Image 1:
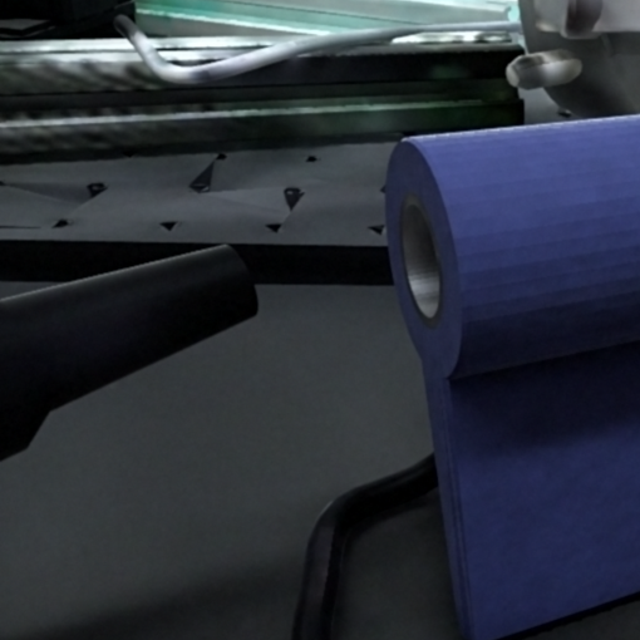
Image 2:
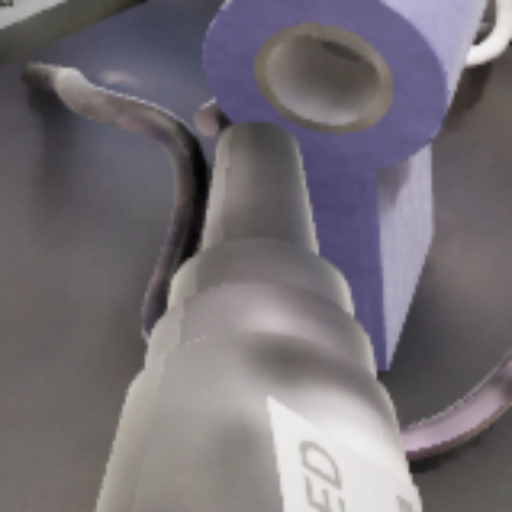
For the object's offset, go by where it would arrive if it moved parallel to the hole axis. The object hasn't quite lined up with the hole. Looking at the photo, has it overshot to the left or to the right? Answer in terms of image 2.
It has overshot to the left.

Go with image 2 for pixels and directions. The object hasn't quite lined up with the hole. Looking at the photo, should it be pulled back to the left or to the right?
It should be pulled back to the right.

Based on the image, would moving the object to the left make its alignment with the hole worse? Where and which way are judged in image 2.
Yes

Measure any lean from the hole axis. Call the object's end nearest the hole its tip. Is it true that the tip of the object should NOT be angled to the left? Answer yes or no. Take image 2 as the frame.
yes

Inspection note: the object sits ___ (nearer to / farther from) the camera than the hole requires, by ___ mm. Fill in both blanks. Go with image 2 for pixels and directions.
Farther from, 1 mm

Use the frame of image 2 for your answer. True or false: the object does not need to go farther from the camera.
True

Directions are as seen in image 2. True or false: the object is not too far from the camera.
False

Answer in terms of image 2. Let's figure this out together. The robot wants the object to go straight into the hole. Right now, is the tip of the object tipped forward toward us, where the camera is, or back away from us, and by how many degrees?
Forward toward us, 2 degrees.
